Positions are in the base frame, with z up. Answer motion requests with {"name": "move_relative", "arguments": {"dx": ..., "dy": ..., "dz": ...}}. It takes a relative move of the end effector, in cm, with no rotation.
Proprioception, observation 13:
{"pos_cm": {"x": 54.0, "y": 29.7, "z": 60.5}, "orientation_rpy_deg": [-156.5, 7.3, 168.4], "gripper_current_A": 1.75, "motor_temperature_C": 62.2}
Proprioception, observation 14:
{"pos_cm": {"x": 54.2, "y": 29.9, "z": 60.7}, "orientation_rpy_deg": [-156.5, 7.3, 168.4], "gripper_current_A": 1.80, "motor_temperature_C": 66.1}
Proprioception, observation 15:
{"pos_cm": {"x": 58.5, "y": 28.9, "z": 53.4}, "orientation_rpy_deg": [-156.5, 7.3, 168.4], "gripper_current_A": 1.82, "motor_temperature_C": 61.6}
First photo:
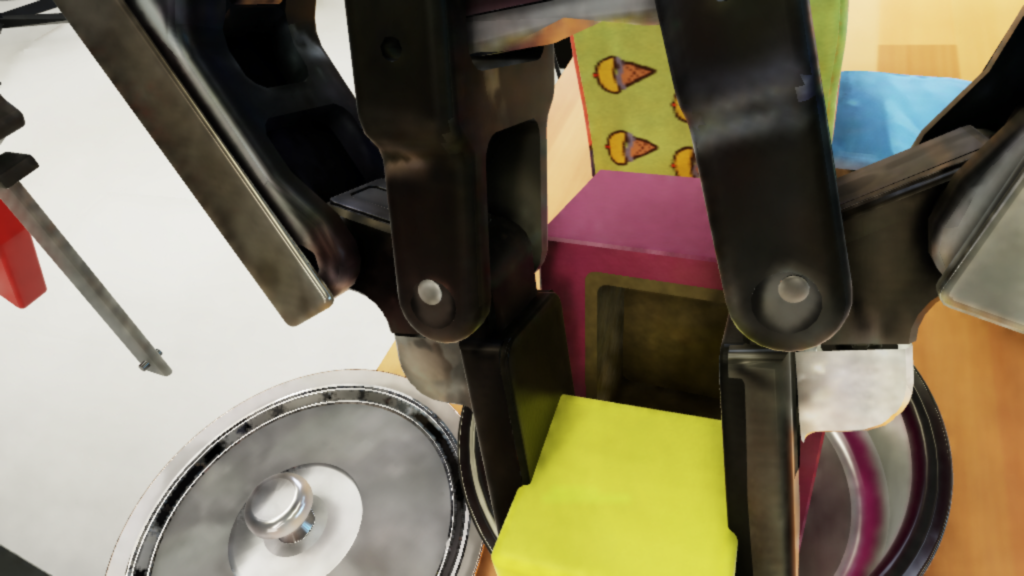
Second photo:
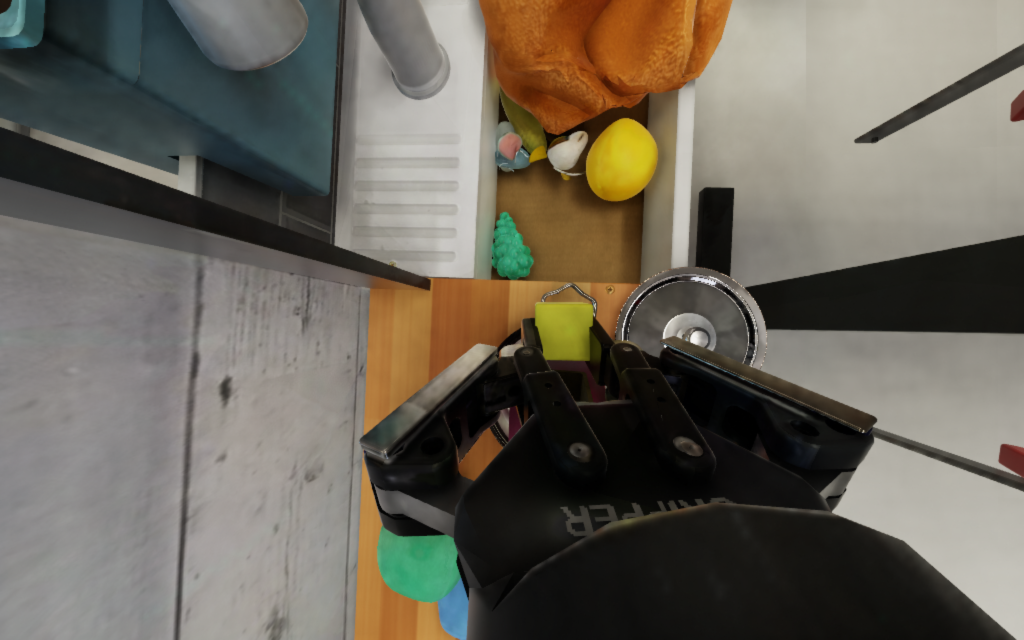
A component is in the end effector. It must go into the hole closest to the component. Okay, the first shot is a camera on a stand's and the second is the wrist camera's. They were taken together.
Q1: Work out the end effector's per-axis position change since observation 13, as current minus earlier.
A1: {"x": 4.5, "y": -0.8, "z": -7.1}
